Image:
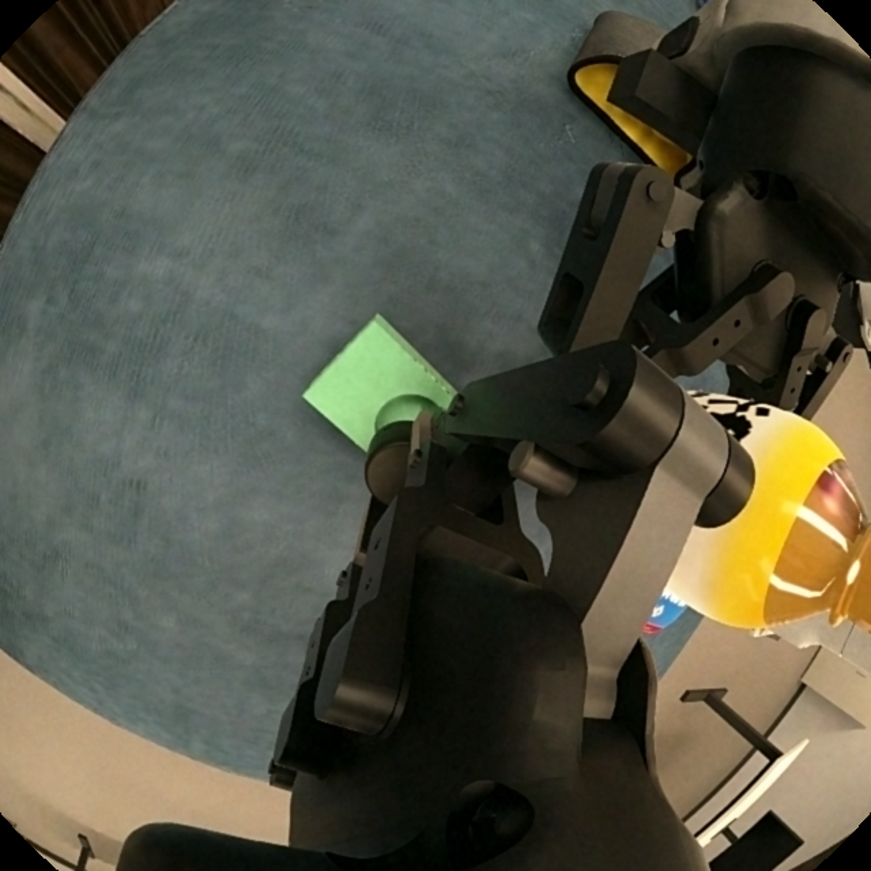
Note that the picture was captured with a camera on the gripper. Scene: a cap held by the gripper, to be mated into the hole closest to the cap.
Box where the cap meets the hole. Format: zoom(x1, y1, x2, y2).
zoom(330, 380, 490, 540)
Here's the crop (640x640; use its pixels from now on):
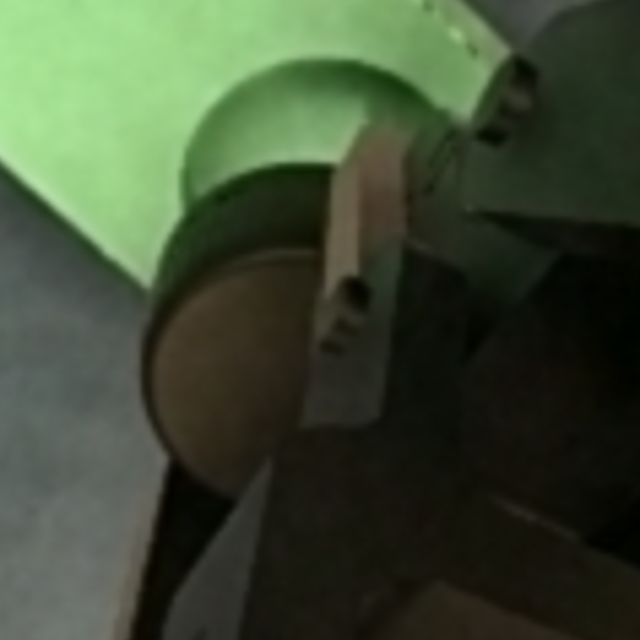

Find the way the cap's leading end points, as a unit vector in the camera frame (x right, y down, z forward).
[-0.05, -0.43, 0.90]

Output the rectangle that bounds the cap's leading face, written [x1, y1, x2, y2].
[153, 160, 454, 425]

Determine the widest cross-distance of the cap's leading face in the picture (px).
302 px

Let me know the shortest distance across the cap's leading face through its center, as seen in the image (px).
264 px

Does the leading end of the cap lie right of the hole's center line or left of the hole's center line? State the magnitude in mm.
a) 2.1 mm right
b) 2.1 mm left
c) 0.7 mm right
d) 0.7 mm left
b

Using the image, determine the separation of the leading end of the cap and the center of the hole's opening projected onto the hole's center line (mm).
20.9 mm

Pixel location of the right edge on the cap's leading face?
(455, 297)

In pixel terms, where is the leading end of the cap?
(304, 298)

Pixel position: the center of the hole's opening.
(323, 192)

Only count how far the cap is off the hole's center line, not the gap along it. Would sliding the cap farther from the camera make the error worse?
Yes

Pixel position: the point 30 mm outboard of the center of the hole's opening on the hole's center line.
(327, 330)

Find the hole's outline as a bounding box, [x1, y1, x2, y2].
[180, 57, 467, 318]
